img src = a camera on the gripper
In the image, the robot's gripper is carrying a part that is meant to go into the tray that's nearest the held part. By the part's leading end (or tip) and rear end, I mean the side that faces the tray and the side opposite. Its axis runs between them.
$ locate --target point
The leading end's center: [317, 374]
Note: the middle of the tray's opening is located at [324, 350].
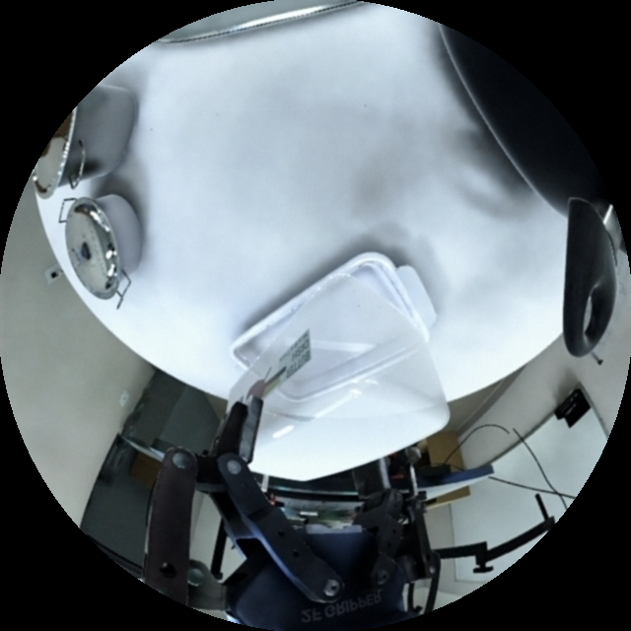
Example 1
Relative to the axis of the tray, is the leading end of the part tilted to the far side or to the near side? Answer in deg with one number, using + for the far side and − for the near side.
-1
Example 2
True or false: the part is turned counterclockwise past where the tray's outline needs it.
True
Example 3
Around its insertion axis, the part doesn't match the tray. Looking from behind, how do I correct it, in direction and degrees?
Clockwise by 14°
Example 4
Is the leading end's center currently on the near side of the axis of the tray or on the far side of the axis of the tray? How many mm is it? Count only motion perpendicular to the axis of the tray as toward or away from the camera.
Far side, 0.6 mm
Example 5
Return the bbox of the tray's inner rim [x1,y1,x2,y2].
[227, 253, 428, 402]
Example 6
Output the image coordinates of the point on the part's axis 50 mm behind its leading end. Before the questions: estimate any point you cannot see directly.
[318, 438]
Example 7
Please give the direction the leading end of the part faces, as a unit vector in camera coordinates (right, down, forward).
[-0.01, -0.58, 0.81]
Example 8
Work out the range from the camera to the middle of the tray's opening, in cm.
17.7 cm
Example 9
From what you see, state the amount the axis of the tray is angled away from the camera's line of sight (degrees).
44 deg
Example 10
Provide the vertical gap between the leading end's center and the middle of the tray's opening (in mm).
24.8 mm
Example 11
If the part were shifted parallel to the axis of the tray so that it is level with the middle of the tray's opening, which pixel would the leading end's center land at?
[319, 350]
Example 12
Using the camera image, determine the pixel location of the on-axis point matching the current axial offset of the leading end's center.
[323, 374]
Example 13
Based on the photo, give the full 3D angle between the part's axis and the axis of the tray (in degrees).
4 deg
